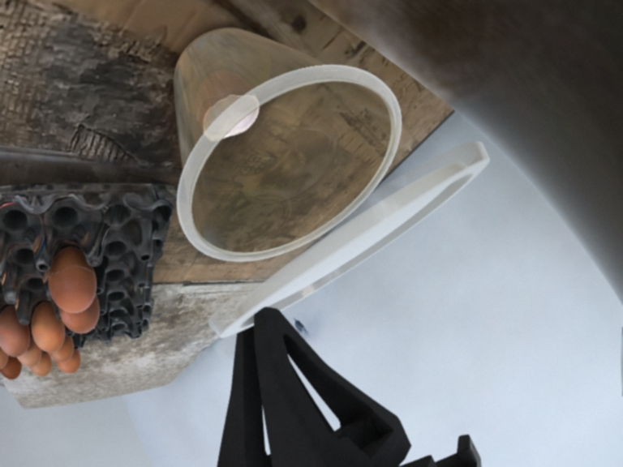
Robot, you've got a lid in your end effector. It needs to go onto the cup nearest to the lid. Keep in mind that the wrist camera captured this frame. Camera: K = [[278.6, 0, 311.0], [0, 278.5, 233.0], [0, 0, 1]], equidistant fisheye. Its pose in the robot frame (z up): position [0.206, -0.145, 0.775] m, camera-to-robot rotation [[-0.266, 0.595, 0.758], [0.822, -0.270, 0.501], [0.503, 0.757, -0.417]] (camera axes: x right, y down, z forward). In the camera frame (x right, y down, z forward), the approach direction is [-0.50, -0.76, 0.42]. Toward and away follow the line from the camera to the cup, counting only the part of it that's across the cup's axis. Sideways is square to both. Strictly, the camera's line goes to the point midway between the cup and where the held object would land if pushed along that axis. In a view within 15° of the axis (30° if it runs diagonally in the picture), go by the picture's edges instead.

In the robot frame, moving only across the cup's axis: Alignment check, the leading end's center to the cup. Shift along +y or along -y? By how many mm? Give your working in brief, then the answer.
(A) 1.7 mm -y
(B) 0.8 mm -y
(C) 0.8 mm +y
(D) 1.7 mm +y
Move right ≈ -1.5 mm, along [-0.63, 0.78, 0.00]
Move to the far side ≈ 4.5 mm, along [0.78, 0.63, 0.00]
y: -1.5 × 0.78 + 4.5 × 0.63 = 1.7 mm
Final answer: D

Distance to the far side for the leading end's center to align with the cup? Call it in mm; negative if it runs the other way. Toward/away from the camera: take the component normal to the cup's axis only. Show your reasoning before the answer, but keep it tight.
Leading end at [353, 245], cup at [306, 187]
Gap along the axis ≈ 35.1 mm
Pushed straight on, it lands at [305, 180]
Its miss has a component of 5.9 px to the near side
Scale that way ≈ 1.3 px/mm
Offset = 5.9 / 1.3 = 4.5 mm
Final answer: 4.5

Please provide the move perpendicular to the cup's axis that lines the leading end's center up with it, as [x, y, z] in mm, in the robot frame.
[4.5, 1.6, 0.0]

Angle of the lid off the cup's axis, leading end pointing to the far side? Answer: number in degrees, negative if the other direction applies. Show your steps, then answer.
If it were straight, the lid would be seen about 72° from end-on
It's seen about 84° from end-on
Its rear end leans 84 - 72 = 12° to the far side, so its leading end points to the near side
Final answer: -12

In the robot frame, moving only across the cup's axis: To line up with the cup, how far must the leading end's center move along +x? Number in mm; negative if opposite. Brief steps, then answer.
Move right ≈ -1.5 mm, along [-0.63, 0.78, 0.00]
Move to the far side ≈ 4.5 mm, along [0.78, 0.63, 0.00]
x: -1.5 × -0.63 + 4.5 × 0.78 = 4.5 mm
Final answer: 4.5

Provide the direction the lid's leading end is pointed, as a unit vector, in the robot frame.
[-0.19, -0.10, -0.98]

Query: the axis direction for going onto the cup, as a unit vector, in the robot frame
[0.00, 0.00, -1.00]
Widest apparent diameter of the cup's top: 253 px
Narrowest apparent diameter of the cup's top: 153 px
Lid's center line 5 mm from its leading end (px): [360, 256]
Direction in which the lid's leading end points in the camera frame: [-0.52, -0.82, 0.22]
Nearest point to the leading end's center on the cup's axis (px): [352, 250]
